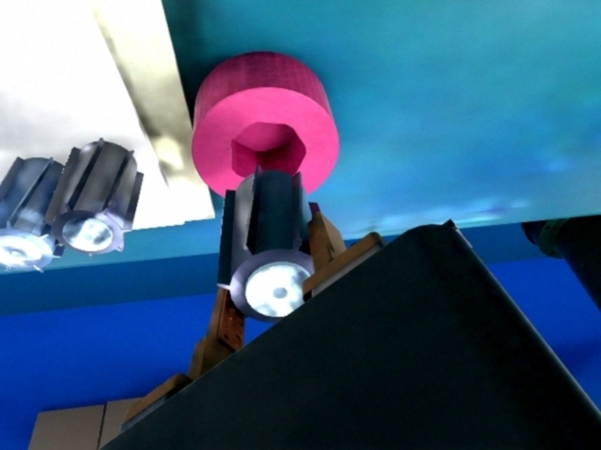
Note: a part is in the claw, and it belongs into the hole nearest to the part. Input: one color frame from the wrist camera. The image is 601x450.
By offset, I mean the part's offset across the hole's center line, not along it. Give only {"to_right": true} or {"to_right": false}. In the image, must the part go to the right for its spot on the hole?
{"to_right": true}

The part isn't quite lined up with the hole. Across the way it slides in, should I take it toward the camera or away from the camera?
away

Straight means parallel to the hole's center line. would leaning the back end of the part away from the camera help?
yes
